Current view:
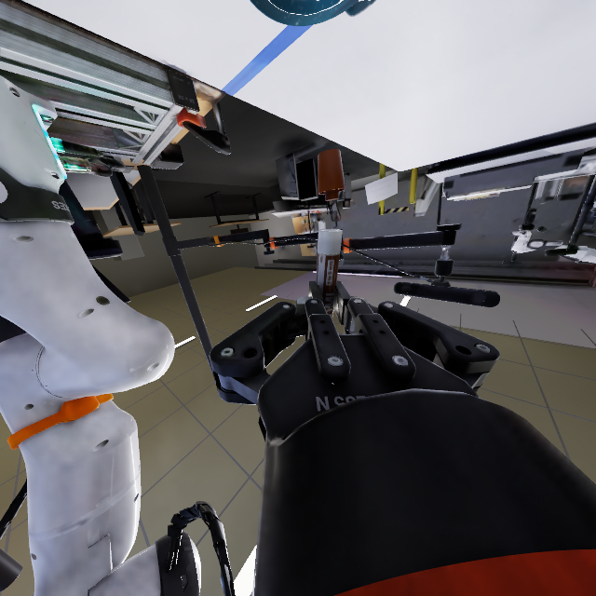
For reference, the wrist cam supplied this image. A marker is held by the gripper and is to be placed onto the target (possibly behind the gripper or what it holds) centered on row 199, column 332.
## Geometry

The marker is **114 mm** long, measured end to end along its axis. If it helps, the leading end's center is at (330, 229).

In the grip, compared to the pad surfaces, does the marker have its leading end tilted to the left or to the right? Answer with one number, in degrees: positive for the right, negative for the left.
0
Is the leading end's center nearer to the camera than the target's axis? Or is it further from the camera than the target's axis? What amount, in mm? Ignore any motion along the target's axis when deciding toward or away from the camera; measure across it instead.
Hard to tell from this view: probably between 9 mm nearer and 21 mm further. A closer look or another angle would help.
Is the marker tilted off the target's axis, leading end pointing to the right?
Yes
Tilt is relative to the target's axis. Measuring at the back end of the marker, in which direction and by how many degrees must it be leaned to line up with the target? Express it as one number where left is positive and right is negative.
-9°
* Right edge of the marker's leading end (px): (342, 230)
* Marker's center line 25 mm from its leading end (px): (327, 262)
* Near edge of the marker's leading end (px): (330, 231)
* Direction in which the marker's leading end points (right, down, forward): [0.02, -0.90, -0.43]
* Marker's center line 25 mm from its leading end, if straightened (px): (332, 262)
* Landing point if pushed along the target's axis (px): (328, 200)
